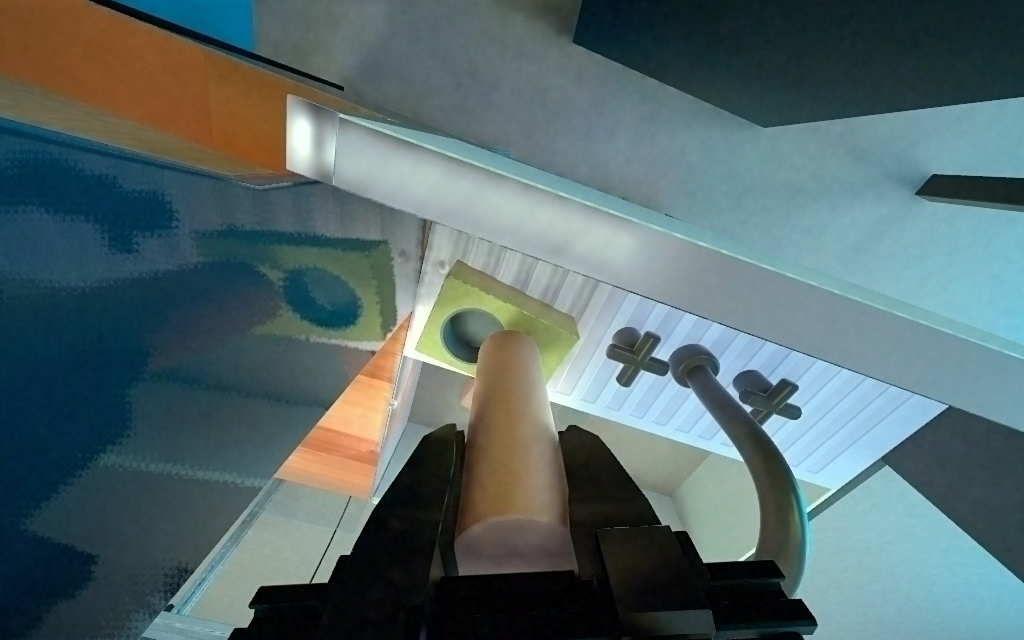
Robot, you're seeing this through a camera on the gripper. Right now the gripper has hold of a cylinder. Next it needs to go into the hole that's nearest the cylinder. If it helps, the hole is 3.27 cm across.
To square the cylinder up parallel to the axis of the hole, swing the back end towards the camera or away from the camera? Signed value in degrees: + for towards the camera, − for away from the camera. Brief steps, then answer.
Leading end at [508, 357]
50 mm back along its center line: [511, 432]
If it were straight, that would be at [500, 440]
The difference has a component of 8.9 px towards the camera
At about 2.15 px/mm, that's 8.9 / 2.15 = 4.1 mm
Its back end leans asin(4.1 / 50) = 5° that way, so its leading end points away from the camera
Final answer: -5
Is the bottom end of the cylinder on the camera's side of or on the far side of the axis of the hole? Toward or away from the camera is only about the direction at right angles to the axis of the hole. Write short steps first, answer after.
Leading end at [508, 357], hole at [473, 338]
Gap along the axis ≈ 17.9 mm
Pushed straight in, it lands at [511, 338]
Its miss has a component of 7.3 px towards the camera
Scale that way ≈ 1.61 px/mm
Offset = 7.3 / 1.61 = 4.5 mm
Final answer: camera's side
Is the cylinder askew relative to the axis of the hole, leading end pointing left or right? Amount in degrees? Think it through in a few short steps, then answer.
Leading end at [508, 357]
50 mm back along its center line: [511, 432]
If it were straight, that would be at [500, 440]
The difference has a component of 9.1 px right
At about 2.96 px/mm, that's 9.1 / 2.96 = 3.1 mm
Its back end leans asin(3.1 / 50) = 4° that way, so its leading end points left
Final answer: 4 degrees left
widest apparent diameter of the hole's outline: 62 px
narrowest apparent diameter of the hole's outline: 52 px
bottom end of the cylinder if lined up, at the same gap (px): [467, 356]
